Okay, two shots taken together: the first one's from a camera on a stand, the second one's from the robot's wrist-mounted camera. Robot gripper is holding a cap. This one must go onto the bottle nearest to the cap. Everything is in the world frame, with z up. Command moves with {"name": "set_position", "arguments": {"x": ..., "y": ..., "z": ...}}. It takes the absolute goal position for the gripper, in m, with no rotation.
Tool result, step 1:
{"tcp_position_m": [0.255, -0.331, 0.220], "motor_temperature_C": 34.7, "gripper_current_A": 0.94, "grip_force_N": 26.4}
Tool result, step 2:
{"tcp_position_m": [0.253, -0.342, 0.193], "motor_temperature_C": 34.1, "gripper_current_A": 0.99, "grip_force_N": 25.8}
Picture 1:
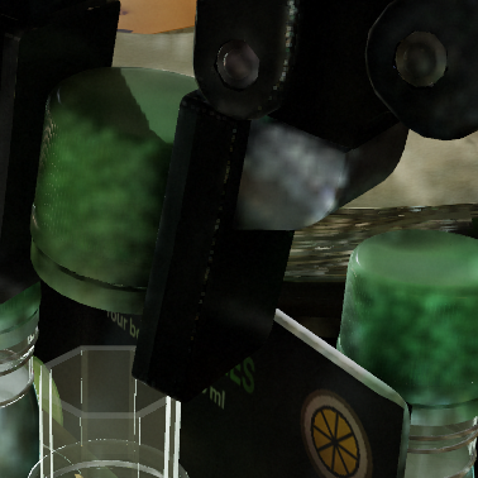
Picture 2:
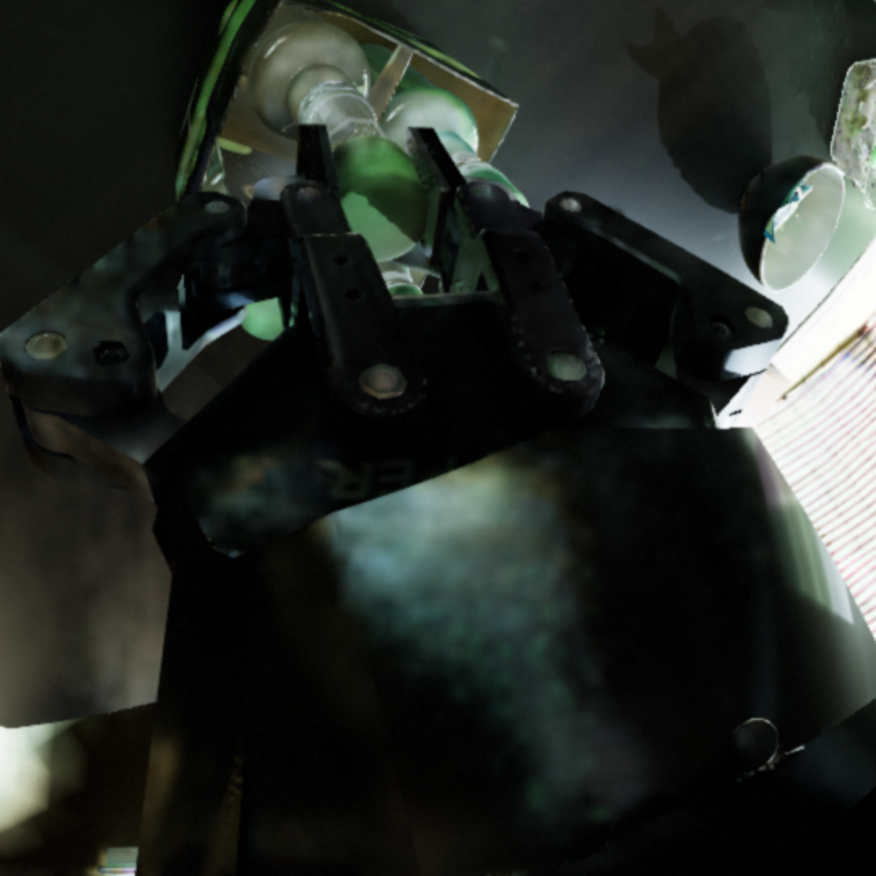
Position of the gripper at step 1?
[0.255, -0.331, 0.220]
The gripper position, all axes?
[0.253, -0.342, 0.193]
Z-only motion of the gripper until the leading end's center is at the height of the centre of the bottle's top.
{"name": "set_position", "arguments": {"x": 0.253, "y": -0.342, "z": 0.175}}
